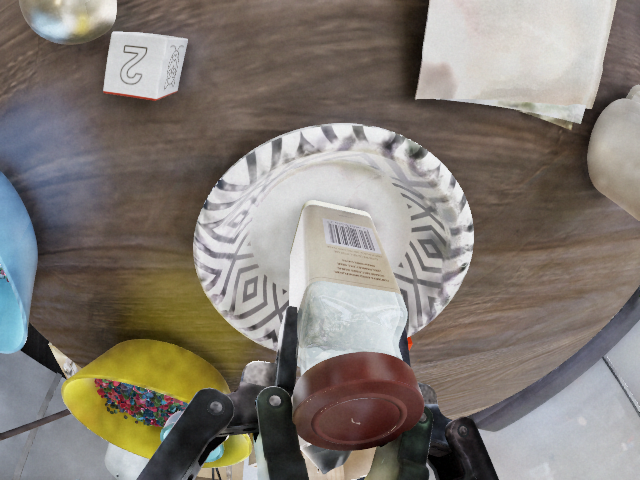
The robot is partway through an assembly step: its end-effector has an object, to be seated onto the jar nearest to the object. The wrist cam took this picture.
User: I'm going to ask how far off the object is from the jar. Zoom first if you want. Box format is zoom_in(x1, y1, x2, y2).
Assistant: zoom_in(280, 260, 500, 480)
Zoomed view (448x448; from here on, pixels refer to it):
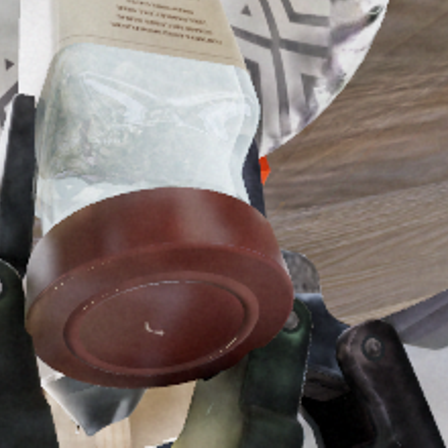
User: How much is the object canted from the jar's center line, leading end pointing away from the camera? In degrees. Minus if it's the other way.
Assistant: 7
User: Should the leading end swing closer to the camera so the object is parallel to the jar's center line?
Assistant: yes
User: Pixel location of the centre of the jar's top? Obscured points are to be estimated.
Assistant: (149, 244)
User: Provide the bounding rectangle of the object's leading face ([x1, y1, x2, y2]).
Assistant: [26, 185, 276, 337]
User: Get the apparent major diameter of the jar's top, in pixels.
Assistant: 214 px
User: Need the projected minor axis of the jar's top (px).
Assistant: 112 px
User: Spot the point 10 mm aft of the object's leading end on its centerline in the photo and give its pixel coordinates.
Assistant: (160, 318)
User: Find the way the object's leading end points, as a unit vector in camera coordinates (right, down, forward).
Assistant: [-0.04, -0.43, 0.90]
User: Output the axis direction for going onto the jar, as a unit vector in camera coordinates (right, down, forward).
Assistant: [-0.06, -0.54, 0.84]
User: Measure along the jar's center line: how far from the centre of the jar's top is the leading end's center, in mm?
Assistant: 6.1 mm
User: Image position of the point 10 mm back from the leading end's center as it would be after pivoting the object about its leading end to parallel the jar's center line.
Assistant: (161, 321)
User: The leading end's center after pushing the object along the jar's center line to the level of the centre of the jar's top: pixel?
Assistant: (149, 244)
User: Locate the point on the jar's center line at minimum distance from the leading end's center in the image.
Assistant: (154, 272)
